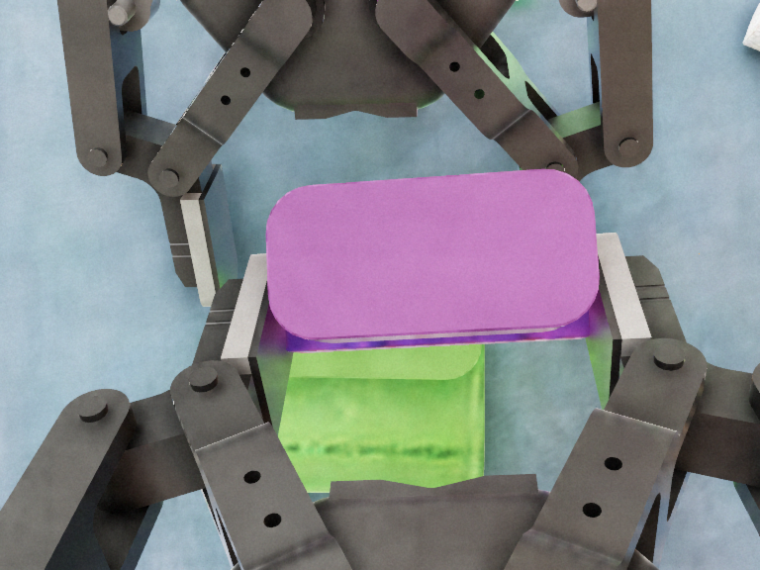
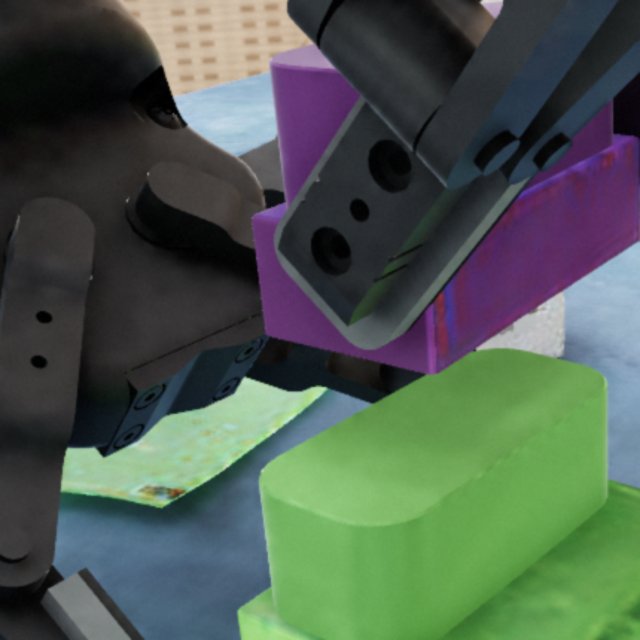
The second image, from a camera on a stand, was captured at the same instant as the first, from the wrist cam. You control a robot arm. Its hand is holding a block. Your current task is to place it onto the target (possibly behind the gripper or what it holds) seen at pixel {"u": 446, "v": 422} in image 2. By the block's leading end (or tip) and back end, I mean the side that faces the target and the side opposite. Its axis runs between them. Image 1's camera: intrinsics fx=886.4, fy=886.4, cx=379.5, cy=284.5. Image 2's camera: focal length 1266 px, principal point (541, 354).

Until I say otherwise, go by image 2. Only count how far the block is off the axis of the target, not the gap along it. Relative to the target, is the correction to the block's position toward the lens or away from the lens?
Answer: Toward the lens
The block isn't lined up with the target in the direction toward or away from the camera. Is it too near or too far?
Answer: Too far
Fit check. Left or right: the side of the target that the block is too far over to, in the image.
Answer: Right
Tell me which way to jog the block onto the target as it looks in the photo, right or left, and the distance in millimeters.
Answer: Left, 5 millimeters
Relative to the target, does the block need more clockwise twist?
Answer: Yes.
